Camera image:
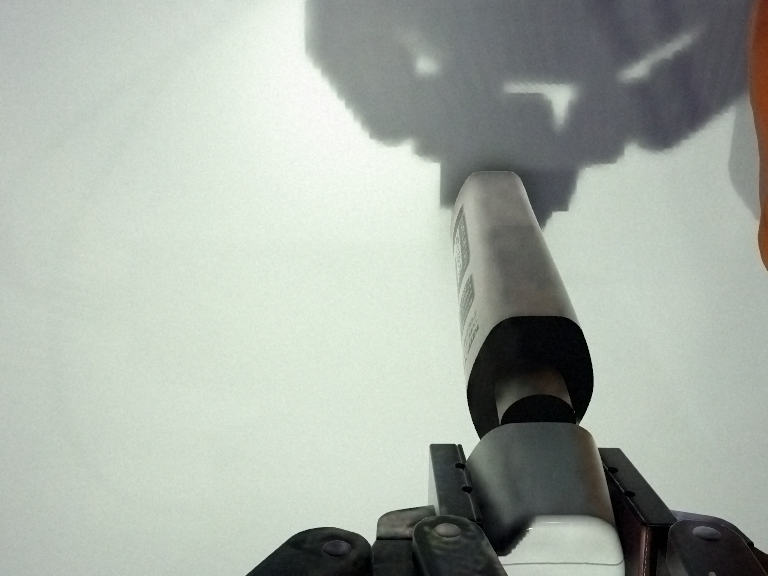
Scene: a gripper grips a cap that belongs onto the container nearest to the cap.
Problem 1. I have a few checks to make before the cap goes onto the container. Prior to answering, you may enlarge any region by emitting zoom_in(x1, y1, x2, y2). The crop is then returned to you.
zoom_in(420, 326, 670, 576)
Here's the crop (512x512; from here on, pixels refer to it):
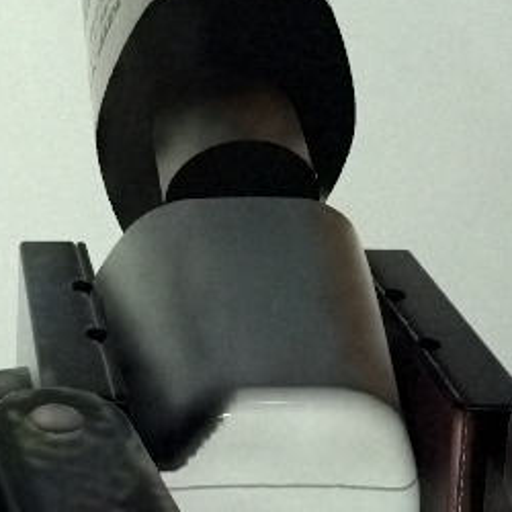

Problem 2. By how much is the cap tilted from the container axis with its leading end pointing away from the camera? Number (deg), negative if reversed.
-7
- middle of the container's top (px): [242, 201]
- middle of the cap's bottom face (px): [221, 341]
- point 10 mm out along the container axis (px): [257, 261]
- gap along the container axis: 20.4 mm
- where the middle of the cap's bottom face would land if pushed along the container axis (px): [194, 209]
